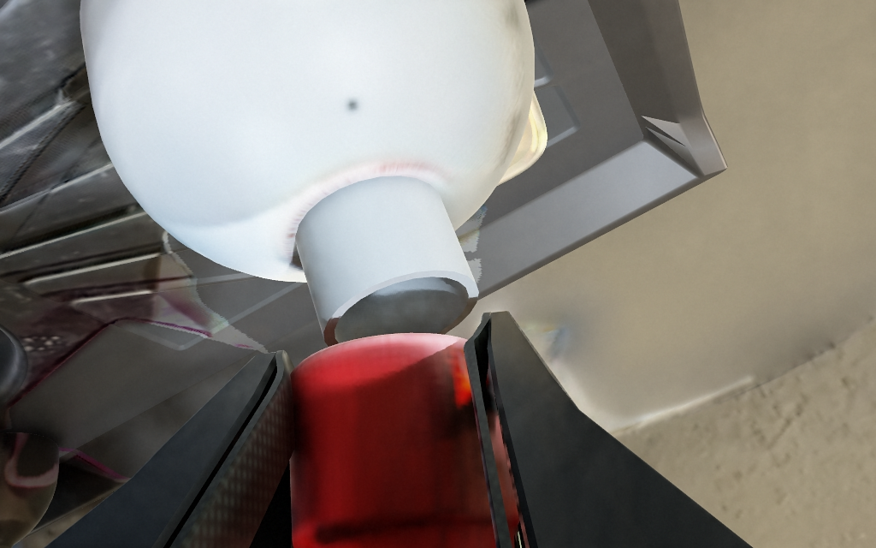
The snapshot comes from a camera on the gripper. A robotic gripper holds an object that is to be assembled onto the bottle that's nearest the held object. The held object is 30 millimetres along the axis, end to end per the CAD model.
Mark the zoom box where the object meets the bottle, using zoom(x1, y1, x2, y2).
zoom(170, 128, 590, 548)
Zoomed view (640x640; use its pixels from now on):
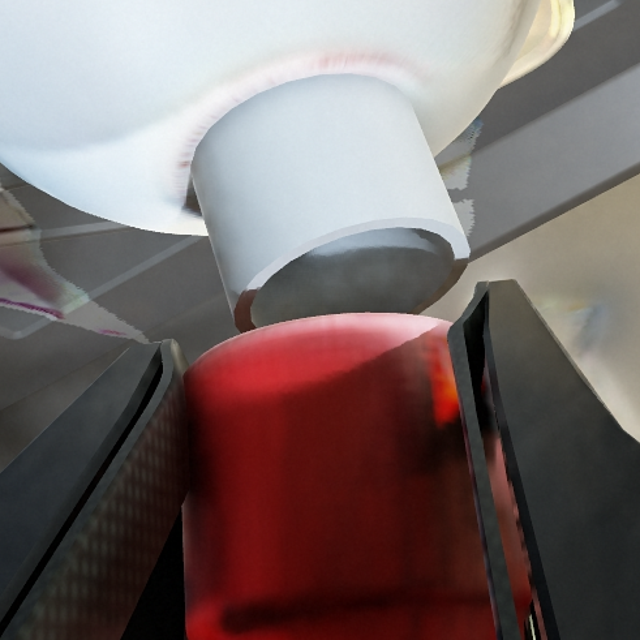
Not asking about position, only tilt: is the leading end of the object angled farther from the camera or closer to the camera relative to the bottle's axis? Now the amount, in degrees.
4° closer
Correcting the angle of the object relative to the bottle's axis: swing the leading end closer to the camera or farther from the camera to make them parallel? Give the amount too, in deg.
4° farther
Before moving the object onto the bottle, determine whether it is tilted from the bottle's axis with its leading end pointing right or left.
Right
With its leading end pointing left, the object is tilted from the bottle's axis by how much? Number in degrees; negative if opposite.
-13
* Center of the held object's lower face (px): (339, 366)
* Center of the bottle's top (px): (354, 288)
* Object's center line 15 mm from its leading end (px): (355, 536)
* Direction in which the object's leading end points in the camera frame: [-0.11, -0.90, 0.43]
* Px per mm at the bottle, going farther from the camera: 5.0
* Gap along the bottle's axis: 7 mm
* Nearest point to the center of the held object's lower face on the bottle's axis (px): (378, 355)
